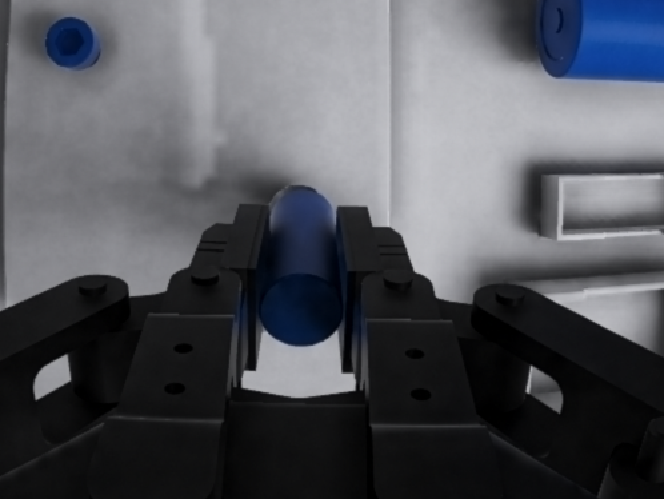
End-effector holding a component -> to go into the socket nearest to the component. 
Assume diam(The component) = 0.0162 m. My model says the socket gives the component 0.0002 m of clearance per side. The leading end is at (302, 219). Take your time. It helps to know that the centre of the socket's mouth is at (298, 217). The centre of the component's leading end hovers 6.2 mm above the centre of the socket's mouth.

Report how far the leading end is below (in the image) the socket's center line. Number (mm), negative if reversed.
0.0
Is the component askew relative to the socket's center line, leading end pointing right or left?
right
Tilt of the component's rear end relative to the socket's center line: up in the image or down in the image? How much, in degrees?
down, 16.0 degrees
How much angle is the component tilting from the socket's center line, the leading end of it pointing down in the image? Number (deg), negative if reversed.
-16.0
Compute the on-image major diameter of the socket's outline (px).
64 px
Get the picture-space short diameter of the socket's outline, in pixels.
62 px
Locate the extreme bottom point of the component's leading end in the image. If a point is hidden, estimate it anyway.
(302, 248)
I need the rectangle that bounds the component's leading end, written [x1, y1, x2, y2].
[271, 189, 334, 247]
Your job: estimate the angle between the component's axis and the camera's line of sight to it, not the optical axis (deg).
21.2 degrees
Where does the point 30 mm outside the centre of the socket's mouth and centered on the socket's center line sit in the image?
(306, 229)
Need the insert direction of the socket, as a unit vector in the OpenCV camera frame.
[-0.03, 0.06, 1.00]
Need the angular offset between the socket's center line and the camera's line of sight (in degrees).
6.0 degrees
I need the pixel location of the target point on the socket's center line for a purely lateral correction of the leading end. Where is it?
(300, 219)
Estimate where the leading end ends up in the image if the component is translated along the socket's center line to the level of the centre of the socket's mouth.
(301, 217)
